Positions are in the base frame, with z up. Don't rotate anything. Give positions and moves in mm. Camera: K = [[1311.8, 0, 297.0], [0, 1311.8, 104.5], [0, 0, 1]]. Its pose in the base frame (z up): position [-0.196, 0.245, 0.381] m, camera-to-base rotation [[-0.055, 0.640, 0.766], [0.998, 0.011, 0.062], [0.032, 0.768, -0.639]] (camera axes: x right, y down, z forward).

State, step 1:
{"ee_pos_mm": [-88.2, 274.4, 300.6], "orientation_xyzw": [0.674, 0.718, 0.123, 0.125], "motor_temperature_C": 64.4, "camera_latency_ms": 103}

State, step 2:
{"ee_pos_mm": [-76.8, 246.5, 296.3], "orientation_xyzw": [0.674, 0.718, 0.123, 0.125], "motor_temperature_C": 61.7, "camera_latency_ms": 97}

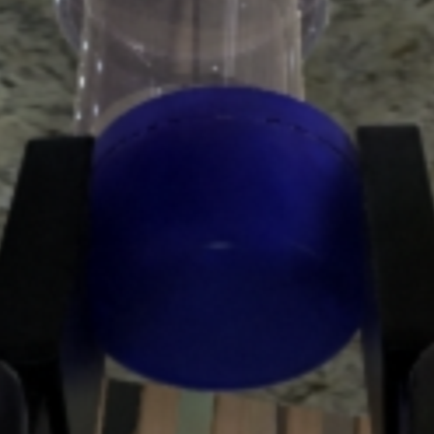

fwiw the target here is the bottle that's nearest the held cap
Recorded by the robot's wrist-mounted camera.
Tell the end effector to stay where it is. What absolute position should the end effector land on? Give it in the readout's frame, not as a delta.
[-76.8, 246.5, 296.3]
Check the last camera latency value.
97 ms
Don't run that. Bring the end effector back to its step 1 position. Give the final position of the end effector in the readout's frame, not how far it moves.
[-88.2, 274.4, 300.6]
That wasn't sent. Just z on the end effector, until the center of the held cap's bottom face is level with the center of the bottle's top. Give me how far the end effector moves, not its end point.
[0.0, 0.0, -1.5]
